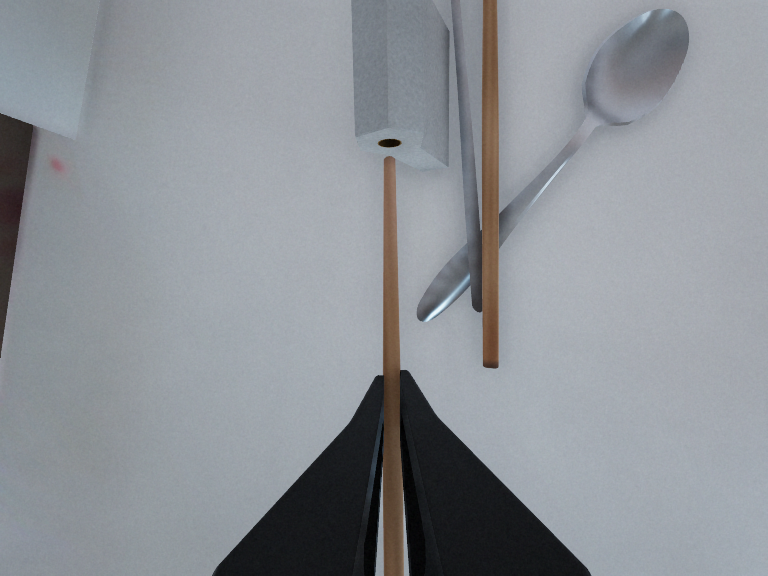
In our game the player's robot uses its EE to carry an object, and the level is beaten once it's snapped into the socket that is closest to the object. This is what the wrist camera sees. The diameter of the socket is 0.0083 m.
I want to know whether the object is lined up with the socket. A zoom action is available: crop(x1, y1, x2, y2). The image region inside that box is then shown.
crop(330, 100, 450, 220)
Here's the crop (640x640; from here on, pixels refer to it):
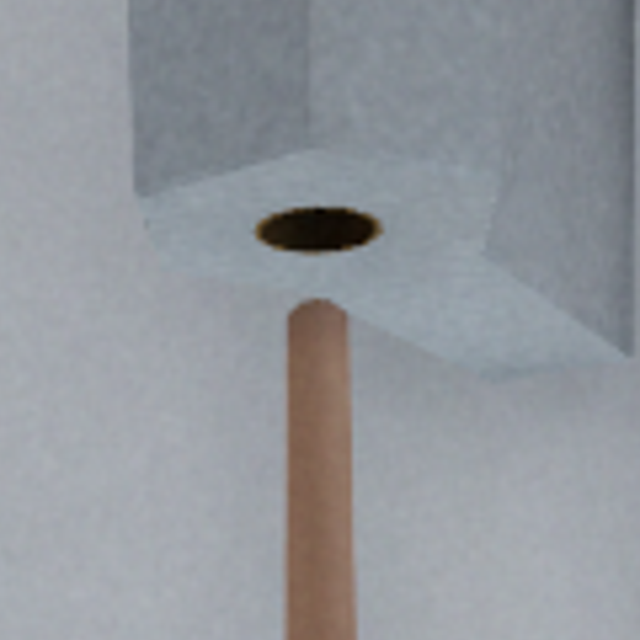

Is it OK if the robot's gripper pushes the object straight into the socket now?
Not yet. Swing the object's back end 7 degrees farther from the camera, pivoting on its leading end. Then slide it straight in.

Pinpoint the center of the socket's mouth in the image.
(318, 231)

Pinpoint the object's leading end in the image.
(317, 309)

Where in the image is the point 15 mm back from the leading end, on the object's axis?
(319, 517)

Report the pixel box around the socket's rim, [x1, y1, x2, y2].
[260, 208, 376, 251]

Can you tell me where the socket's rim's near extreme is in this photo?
(317, 208)

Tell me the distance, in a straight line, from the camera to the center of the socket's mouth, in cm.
12.5 cm

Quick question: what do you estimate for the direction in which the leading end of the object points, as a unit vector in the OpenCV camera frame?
[-0.01, -1.00, 0.01]

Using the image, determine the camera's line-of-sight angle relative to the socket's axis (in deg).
70 degrees

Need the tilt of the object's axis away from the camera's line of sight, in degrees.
66 degrees

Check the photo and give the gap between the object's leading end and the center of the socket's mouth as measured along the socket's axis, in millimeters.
5.3 mm

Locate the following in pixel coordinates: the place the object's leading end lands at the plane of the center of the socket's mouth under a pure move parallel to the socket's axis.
(316, 232)
